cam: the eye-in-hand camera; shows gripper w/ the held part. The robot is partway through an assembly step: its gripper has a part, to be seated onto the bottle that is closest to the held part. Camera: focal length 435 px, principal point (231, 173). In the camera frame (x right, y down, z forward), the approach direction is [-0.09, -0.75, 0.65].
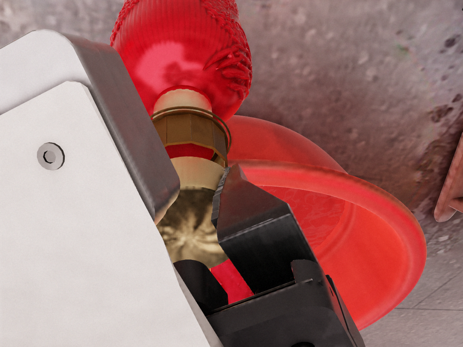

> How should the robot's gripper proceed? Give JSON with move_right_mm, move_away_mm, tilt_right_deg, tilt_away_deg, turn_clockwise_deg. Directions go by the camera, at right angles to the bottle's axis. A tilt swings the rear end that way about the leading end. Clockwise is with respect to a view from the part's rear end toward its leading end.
{"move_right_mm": -0.7, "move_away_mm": -2.4, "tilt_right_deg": 0, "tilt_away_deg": 14, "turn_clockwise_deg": 0}

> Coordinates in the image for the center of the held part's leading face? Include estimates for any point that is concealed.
(187, 199)

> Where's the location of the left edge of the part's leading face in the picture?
(134, 201)

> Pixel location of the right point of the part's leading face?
(239, 197)

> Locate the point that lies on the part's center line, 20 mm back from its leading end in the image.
(188, 229)

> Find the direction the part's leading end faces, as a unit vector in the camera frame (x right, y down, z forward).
[-0.10, -0.58, 0.81]

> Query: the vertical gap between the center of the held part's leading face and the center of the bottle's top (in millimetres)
14 mm

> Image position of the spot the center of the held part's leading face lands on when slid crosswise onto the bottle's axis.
(186, 196)

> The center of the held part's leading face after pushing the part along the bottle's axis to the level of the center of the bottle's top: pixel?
(186, 175)
